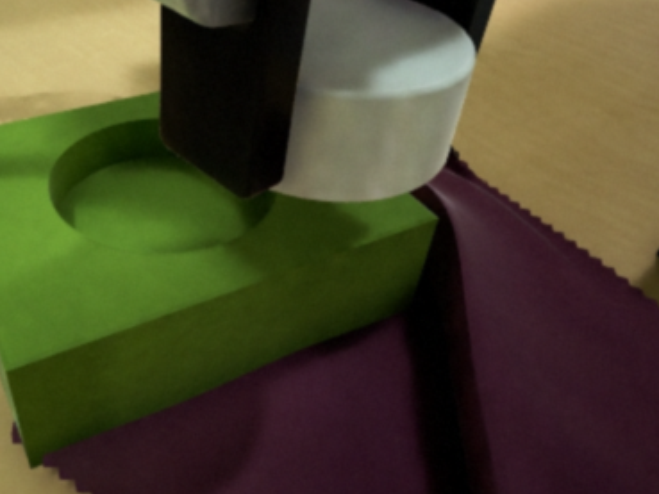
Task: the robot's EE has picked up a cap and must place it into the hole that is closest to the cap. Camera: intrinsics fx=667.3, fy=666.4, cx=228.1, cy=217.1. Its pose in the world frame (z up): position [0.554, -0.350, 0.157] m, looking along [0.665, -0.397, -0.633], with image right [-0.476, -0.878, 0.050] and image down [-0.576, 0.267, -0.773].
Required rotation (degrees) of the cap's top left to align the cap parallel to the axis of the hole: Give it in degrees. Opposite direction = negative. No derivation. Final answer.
0.4
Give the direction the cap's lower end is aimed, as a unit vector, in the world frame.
[-0.01, 0.01, -1.00]
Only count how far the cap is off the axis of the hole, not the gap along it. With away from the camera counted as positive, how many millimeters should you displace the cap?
12.3 mm
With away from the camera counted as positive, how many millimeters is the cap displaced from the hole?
-12.3 mm
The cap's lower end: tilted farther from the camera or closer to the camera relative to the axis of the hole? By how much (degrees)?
Closer, 0.8 degrees
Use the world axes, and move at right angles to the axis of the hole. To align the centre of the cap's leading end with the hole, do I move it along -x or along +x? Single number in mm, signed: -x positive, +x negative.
-25.6
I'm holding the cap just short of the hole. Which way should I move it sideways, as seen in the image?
Left.
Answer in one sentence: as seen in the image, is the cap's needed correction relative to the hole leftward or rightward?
Its needed correction is leftward.
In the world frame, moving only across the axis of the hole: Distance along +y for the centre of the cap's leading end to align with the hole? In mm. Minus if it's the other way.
18.7
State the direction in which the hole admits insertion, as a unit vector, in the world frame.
[0.00, 0.00, -1.00]
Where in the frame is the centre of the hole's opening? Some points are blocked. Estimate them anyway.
(164, 177)
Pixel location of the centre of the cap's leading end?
(320, 127)
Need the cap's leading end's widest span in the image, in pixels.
254 px
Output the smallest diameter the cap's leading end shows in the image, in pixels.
129 px
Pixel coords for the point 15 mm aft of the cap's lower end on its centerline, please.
(333, 47)
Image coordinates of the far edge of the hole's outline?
(176, 118)
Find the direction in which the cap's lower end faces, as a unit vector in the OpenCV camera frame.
[-0.06, 0.78, 0.62]
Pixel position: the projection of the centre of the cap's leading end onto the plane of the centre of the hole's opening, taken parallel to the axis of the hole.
(304, 223)
